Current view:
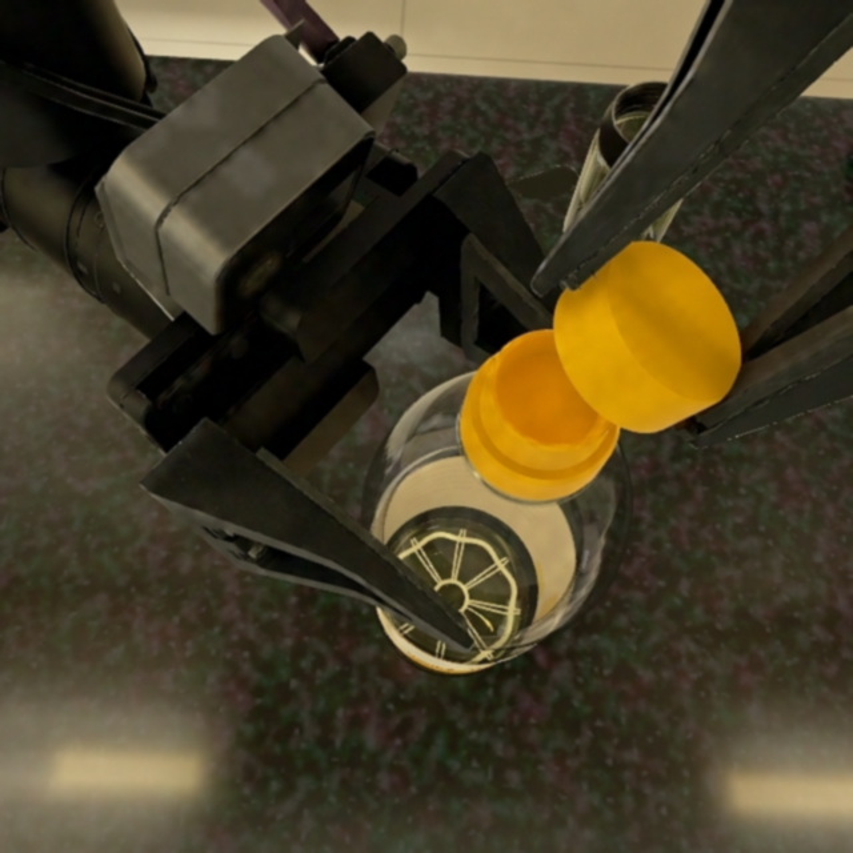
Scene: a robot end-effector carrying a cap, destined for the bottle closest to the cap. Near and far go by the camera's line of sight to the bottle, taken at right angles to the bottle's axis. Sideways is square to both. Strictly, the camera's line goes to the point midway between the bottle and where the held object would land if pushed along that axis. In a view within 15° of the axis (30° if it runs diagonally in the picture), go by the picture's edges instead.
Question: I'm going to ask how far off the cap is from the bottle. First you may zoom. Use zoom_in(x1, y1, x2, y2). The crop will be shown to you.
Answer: zoom_in(403, 190, 853, 640)
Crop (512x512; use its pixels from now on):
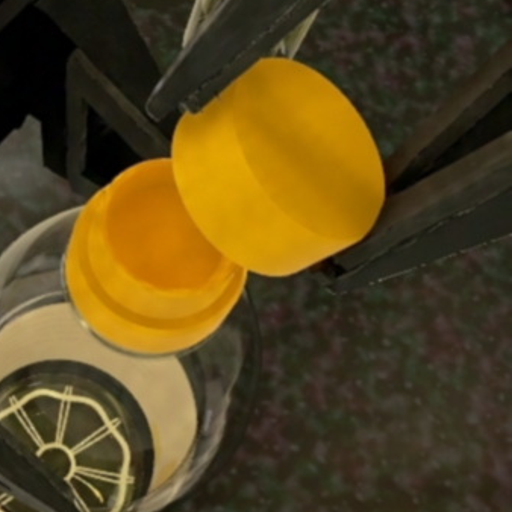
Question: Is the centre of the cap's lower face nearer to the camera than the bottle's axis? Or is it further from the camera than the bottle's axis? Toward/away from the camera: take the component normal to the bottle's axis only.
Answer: further
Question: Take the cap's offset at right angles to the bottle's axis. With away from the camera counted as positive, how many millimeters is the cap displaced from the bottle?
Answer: 5.3 mm
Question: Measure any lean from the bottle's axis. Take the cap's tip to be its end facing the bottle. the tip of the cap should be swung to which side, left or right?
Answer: right
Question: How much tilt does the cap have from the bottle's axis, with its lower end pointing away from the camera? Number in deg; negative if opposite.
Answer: -15
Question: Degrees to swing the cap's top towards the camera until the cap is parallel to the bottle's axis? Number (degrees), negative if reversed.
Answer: 15
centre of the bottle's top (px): (173, 224)
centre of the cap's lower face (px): (249, 185)
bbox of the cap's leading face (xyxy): [170, 99, 321, 277]
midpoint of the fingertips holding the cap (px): (249, 185)
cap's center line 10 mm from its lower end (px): (299, 154)
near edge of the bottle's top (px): (137, 286)
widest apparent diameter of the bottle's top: 156 px
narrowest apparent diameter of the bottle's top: 137 px
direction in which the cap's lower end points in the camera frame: [-0.46, 0.35, 0.82]
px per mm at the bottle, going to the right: 6.2
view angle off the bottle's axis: 27°
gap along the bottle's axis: 12.3 mm
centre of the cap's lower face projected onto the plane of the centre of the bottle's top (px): (227, 220)
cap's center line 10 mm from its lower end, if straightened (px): (270, 151)
